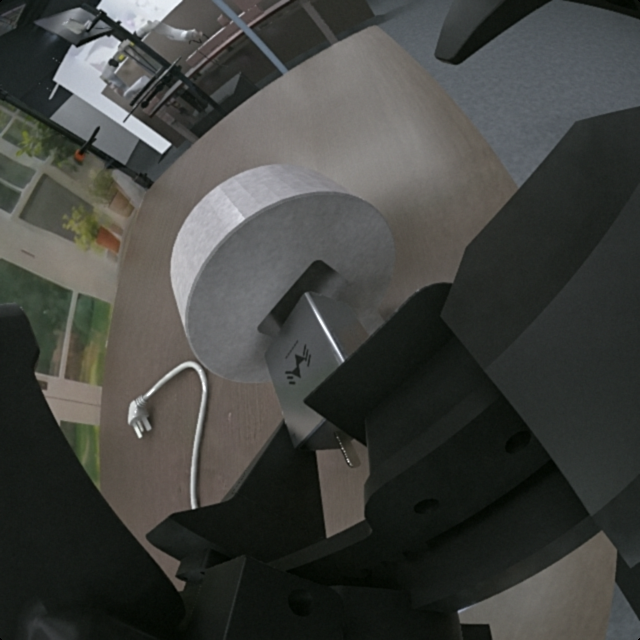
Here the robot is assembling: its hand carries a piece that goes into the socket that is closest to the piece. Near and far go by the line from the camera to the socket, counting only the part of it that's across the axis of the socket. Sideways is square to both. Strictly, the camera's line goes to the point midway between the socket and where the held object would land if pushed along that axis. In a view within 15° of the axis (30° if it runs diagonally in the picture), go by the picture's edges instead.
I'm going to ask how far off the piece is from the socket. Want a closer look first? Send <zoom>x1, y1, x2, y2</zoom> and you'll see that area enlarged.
<zoom>190, 230, 480, 520</zoom>
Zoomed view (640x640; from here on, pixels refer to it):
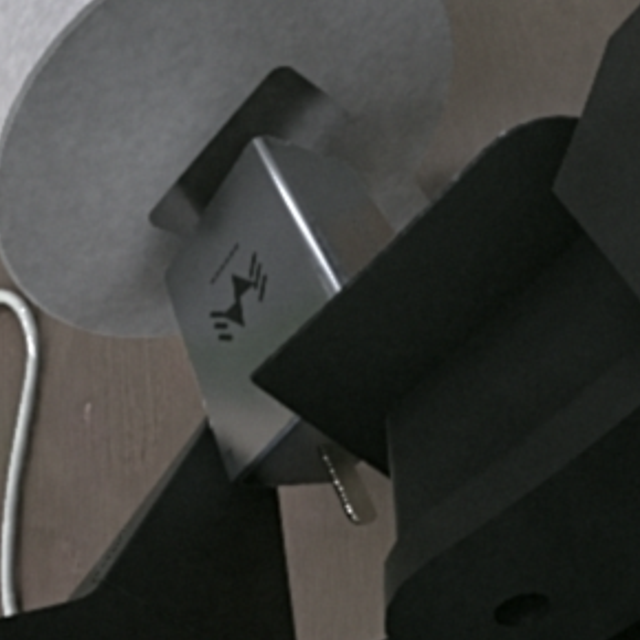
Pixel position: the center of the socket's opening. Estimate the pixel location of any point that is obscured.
[251, 165]
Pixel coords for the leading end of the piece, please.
[255, 224]
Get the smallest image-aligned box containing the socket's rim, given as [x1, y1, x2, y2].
[141, 59, 354, 252]
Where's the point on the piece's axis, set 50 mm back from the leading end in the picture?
[347, 415]
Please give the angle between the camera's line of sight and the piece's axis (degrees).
46°
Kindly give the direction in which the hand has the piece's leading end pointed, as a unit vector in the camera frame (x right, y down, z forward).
[-0.34, -0.63, 0.70]
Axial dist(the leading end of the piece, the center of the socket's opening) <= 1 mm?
no
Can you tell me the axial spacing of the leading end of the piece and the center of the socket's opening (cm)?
0.83 cm
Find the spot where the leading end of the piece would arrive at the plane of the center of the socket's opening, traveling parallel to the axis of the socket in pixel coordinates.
[238, 199]
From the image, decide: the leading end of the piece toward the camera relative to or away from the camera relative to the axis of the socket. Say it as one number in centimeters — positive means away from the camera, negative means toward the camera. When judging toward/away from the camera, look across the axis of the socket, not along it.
0.66
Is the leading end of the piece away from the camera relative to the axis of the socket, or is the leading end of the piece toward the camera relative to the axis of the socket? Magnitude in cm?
away, 0.66 cm
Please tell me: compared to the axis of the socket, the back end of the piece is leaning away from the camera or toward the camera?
toward
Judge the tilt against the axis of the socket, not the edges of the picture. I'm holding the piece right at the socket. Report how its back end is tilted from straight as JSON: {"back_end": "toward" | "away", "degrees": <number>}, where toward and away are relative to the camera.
{"back_end": "toward", "degrees": 9}
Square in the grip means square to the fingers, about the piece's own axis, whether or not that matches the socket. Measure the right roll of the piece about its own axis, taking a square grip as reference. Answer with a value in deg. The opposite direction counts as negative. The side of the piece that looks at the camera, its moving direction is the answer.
-10
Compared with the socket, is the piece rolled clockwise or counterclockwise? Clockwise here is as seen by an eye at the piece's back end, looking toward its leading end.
counterclockwise
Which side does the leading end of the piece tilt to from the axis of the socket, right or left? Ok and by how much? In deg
right, 7°
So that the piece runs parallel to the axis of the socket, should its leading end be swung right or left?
left
